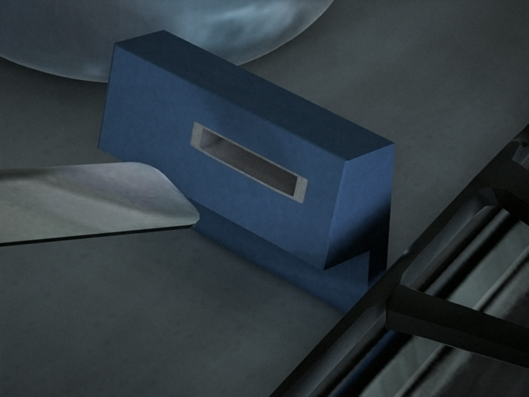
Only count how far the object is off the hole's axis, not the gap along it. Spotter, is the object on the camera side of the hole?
Yes
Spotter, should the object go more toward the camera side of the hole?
No
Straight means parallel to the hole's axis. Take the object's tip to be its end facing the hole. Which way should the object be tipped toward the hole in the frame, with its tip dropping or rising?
rising
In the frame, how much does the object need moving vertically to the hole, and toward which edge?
1.6 mm, toward the top edge
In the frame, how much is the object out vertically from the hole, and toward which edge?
1.6 mm, toward the bottom edge
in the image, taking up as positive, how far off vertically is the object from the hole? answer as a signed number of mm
-1.6 mm
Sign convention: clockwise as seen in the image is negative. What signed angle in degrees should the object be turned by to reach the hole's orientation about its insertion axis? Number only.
8
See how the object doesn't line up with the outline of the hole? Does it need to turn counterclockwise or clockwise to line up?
counterclockwise
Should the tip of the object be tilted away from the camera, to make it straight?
Yes
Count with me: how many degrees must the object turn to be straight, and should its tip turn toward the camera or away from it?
9 degrees, away from the camera.
